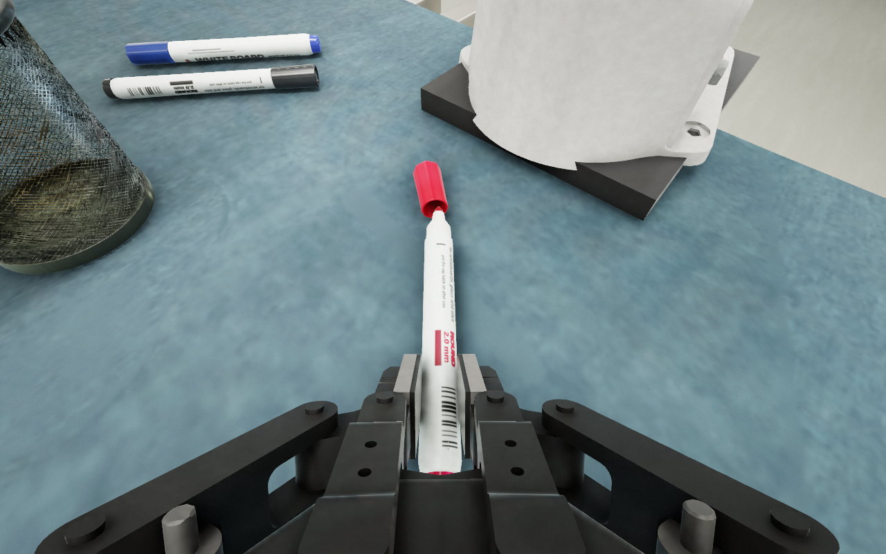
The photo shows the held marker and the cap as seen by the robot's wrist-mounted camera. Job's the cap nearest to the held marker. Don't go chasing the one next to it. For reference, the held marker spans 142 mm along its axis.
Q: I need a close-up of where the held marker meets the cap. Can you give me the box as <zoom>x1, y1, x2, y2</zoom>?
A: <zoom>380, 140, 480, 240</zoom>
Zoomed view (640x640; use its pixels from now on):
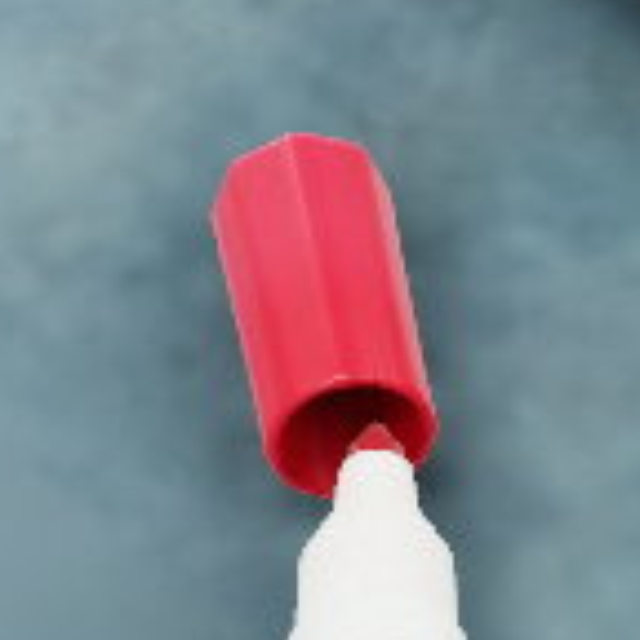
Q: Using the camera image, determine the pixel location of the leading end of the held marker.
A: (375, 429)
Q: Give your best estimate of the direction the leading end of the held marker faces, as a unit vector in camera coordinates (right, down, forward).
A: [-0.01, -0.80, 0.61]
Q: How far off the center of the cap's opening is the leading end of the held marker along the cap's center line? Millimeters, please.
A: 1.4 mm
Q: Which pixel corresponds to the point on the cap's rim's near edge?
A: (339, 386)
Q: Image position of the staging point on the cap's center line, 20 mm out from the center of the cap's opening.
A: (388, 610)
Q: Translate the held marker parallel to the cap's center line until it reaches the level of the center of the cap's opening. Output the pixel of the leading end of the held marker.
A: (373, 417)
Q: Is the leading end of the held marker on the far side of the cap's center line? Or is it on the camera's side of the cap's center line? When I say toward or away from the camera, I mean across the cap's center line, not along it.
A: camera's side
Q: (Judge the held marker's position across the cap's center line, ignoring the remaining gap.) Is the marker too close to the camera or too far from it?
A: Too close
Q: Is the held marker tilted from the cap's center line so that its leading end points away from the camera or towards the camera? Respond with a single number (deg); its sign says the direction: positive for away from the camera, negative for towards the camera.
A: +4
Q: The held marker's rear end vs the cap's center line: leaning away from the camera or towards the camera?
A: towards
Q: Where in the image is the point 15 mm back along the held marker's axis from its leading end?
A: (376, 552)
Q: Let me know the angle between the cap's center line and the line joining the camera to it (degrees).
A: 46
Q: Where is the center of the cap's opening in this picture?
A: (351, 440)
